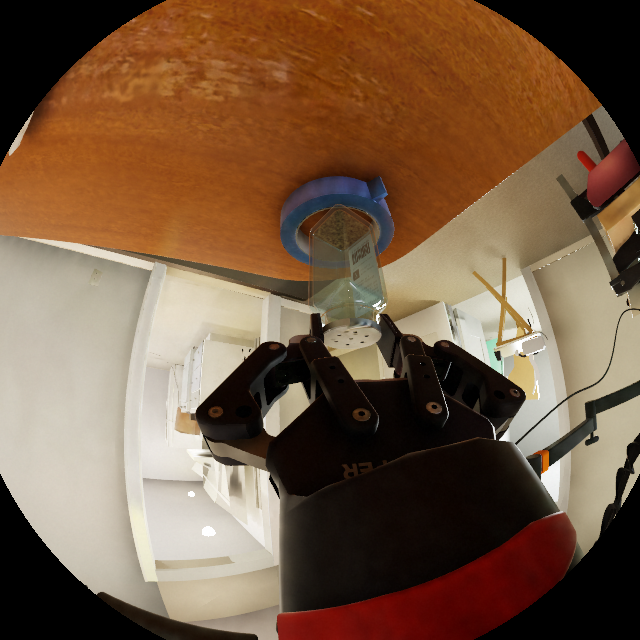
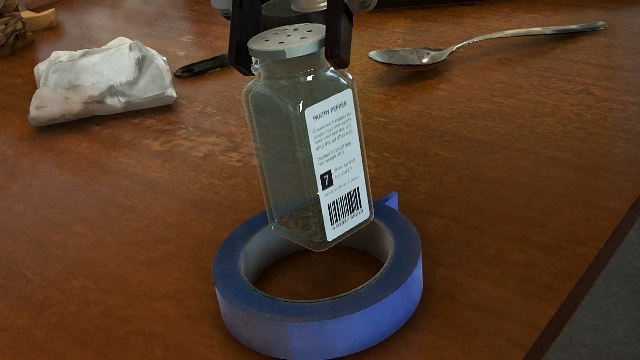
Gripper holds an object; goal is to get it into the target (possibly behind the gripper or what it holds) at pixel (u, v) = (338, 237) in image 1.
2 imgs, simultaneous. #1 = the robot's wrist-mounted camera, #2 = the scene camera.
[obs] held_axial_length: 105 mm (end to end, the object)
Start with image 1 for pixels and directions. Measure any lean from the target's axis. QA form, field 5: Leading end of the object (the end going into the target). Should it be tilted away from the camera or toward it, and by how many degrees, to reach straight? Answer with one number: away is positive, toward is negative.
-5°

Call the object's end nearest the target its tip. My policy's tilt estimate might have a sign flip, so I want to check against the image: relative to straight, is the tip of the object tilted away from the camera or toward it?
The tip is tilted away from the camera.

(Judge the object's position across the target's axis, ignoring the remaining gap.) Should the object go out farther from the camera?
Yes

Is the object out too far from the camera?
No

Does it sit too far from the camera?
No.

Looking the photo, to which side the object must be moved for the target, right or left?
Left

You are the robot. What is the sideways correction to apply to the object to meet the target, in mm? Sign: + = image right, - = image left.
-3.8 mm

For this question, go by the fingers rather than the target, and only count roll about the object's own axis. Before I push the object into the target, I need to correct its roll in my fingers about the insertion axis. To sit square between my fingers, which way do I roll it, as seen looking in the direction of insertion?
Counterclockwise

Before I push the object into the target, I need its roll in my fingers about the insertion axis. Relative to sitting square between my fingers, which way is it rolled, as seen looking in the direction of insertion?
Clockwise
